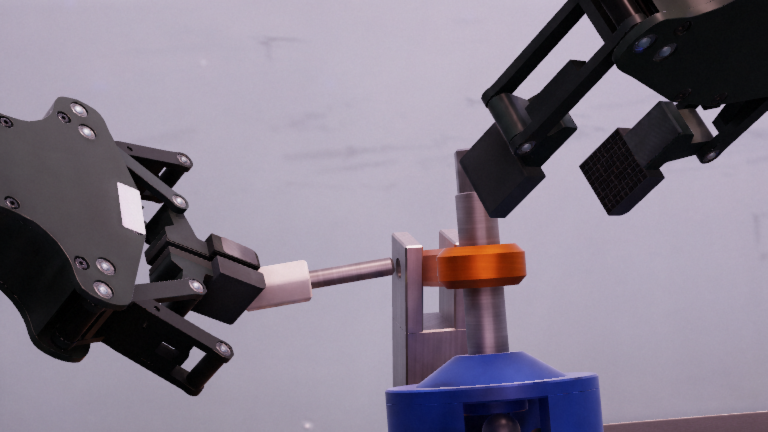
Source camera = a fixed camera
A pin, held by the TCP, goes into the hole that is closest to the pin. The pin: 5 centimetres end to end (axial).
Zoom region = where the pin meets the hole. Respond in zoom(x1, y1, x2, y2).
zoom(310, 210, 450, 350)
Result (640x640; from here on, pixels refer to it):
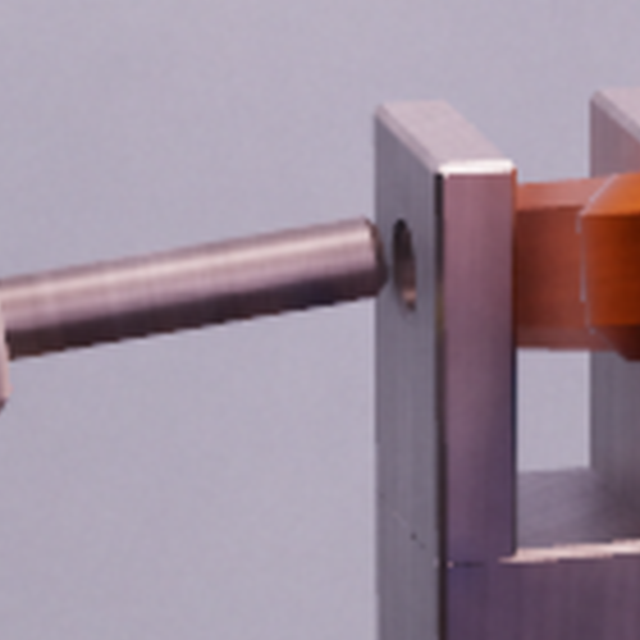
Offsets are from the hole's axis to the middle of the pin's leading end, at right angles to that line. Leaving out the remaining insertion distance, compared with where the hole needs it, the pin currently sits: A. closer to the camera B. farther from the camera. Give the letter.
A
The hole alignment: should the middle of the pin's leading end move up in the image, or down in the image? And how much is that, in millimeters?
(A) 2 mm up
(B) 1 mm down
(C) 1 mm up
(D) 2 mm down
B
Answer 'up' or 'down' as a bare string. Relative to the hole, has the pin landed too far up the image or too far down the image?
up
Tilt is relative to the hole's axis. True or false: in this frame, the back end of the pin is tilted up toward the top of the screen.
False
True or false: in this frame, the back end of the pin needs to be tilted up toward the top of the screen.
True
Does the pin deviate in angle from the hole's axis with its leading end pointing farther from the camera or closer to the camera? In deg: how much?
closer, 5°
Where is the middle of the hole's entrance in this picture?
[406, 269]
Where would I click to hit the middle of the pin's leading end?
[381, 254]
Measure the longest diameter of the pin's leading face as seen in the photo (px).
84 px
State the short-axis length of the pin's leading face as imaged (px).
10 px
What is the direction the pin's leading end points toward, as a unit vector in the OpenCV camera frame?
[0.98, -0.16, 0.12]
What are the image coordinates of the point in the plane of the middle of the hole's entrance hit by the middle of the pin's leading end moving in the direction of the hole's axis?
[419, 252]
